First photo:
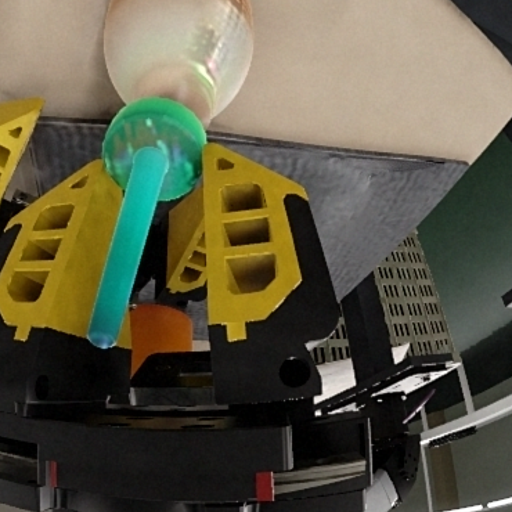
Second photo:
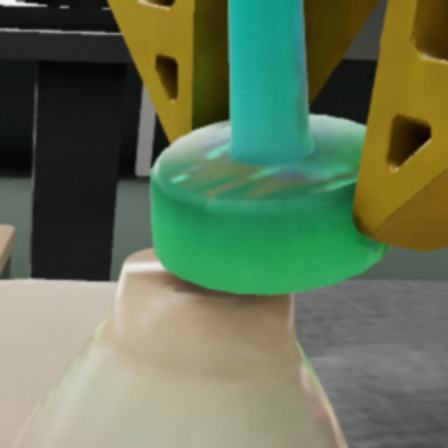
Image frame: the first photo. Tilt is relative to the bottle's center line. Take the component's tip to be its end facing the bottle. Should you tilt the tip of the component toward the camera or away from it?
toward
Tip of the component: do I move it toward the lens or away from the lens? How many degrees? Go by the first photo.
Toward the lens, 12°
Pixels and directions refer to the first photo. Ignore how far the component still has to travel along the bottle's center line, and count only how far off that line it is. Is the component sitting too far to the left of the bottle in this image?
Yes
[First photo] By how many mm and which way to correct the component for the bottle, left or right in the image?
5 mm right
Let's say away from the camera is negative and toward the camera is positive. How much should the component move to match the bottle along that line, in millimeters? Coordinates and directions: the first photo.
+7 mm
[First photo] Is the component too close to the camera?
No.
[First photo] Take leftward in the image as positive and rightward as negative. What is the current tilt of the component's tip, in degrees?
-6°
